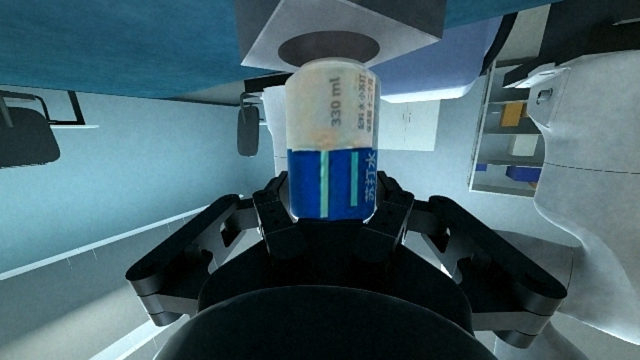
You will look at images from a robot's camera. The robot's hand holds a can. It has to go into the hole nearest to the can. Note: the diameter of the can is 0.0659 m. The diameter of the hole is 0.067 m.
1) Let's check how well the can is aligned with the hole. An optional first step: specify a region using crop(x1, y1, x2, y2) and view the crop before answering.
crop(140, 0, 470, 330)
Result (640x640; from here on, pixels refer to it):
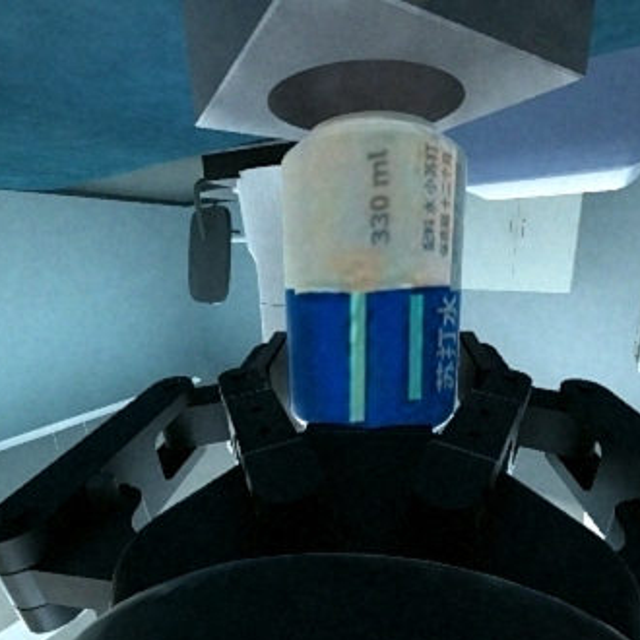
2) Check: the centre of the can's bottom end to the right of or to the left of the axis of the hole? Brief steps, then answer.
Leading end at (373, 140), hole at (365, 106)
Gap along the axis ≈ 10.3 mm
Pushed straight in, it lands at (372, 108)
Its miss has a component of 7.9 px to the right
Scale that way ≈ 2.85 px/mm
Offset = 7.9 / 2.85 = 2.8 mm
So: right
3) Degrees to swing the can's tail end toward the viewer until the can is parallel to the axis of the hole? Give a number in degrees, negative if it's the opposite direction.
-5
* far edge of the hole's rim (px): (365, 135)
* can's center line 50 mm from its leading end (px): (372, 281)
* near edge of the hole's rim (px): (363, 59)
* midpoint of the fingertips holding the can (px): (372, 353)
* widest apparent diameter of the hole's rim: 198 px
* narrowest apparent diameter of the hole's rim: 76 px
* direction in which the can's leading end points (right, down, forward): [0.00, -0.99, -0.17]
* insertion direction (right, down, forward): [-0.02, -0.97, -0.26]
